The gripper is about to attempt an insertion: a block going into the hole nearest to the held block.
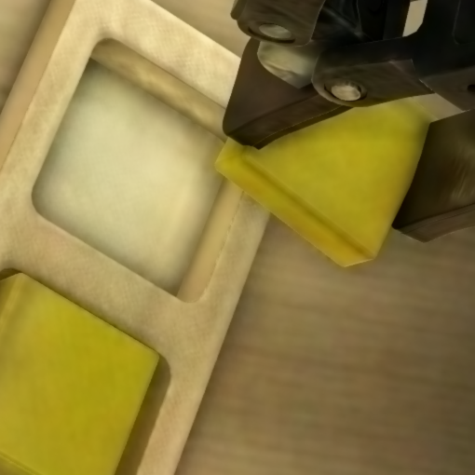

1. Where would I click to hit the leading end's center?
[312, 149]
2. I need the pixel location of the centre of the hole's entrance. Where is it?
[149, 169]
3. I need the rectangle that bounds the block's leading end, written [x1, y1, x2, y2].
[210, 30, 409, 270]
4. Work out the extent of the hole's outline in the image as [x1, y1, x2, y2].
[25, 29, 266, 310]
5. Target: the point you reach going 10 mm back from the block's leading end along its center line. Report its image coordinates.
[342, 139]
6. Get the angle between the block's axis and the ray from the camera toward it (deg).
36
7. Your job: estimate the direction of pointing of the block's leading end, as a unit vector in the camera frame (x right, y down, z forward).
[-0.49, 0.22, 0.85]
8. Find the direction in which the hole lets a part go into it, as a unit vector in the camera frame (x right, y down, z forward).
[-0.48, 0.25, 0.84]
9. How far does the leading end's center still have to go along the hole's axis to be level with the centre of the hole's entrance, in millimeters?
21 mm
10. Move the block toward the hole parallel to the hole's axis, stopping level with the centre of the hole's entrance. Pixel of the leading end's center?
[250, 174]
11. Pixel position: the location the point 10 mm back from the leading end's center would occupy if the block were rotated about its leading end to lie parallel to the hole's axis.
[342, 137]
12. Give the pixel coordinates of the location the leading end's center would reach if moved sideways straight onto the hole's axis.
[208, 143]
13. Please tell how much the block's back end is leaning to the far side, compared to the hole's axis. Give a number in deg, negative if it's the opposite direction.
-1
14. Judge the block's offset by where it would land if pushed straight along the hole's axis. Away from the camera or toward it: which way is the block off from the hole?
away
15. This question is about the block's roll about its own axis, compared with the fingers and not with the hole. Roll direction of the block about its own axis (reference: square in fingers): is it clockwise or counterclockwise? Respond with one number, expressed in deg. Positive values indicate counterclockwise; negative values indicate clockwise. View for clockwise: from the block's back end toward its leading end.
-10
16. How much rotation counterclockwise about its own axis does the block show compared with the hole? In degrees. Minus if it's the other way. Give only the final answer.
-6
